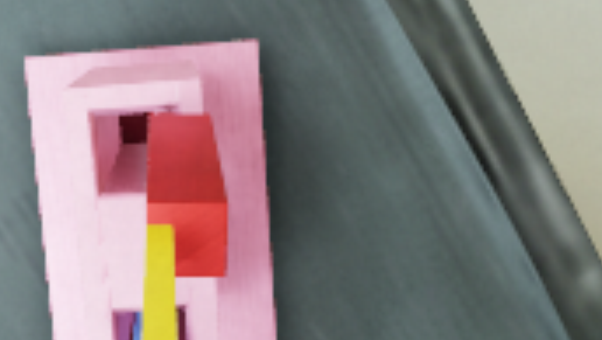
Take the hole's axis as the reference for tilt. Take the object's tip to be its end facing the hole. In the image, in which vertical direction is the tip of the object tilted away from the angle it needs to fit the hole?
Up
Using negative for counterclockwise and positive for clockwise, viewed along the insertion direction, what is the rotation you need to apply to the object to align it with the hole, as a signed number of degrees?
-5°
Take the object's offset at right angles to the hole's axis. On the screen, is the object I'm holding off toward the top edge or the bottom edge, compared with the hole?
top
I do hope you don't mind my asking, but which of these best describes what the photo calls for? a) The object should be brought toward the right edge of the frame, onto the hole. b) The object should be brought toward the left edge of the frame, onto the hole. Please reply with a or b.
b
